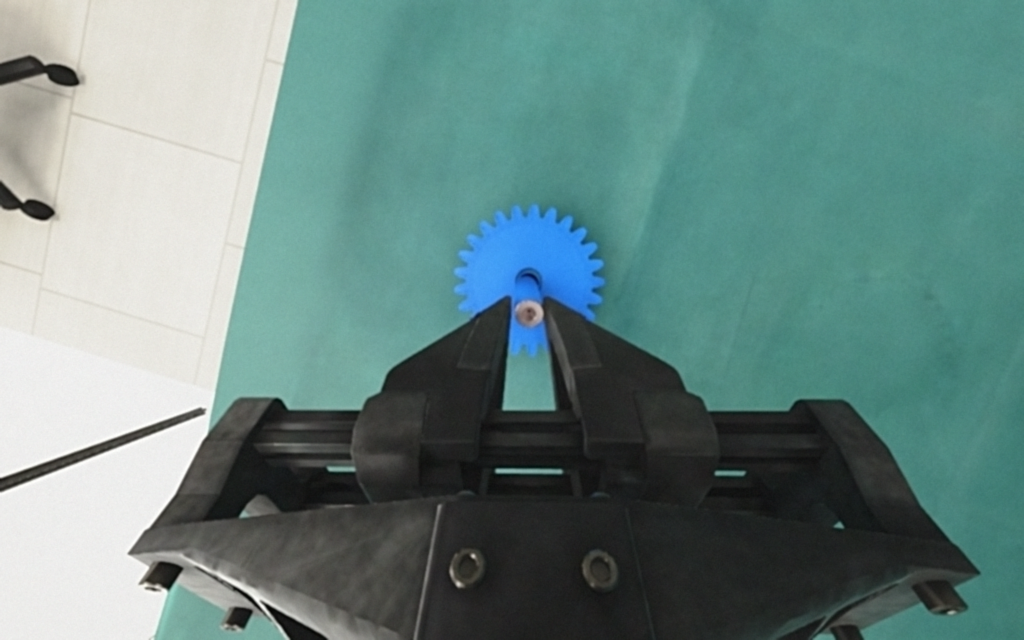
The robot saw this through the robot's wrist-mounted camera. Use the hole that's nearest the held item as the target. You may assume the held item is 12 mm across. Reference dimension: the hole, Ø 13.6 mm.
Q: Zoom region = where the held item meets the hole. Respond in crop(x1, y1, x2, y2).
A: crop(470, 240, 570, 340)
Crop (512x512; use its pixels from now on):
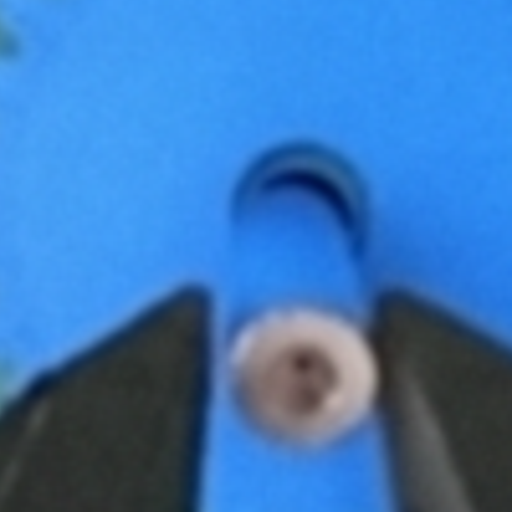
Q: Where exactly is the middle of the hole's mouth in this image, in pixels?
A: x=300, y=212
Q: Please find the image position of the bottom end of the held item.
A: x=287, y=241
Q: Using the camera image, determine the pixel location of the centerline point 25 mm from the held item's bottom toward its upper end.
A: x=294, y=301
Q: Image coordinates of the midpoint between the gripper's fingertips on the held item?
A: x=294, y=318
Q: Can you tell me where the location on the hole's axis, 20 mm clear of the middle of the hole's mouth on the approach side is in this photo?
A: x=301, y=206
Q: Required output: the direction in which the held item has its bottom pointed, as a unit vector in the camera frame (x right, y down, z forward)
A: [0.01, -0.30, 0.95]
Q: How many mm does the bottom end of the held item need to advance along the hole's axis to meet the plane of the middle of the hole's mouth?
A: Can't tell exactly when looking along the axis: probably 0 to 19 mm. A look from the side would help.
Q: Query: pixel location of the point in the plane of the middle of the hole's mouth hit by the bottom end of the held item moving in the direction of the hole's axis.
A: x=287, y=242
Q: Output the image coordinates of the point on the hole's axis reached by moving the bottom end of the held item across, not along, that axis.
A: x=300, y=211
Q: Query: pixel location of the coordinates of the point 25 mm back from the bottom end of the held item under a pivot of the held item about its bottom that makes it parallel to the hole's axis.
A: x=286, y=238
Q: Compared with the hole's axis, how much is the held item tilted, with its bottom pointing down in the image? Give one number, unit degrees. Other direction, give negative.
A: -13
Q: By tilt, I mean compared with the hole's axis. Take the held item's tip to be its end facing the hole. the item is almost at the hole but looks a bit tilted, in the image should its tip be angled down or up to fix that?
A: its tip should be angled down.
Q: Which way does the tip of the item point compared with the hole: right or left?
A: Left
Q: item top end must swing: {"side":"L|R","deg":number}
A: {"side":"L","deg":2}
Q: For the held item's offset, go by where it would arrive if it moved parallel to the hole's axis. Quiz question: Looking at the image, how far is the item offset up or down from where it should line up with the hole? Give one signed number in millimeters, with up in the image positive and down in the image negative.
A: -3.1 mm
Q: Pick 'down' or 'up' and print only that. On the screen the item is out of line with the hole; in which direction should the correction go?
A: up
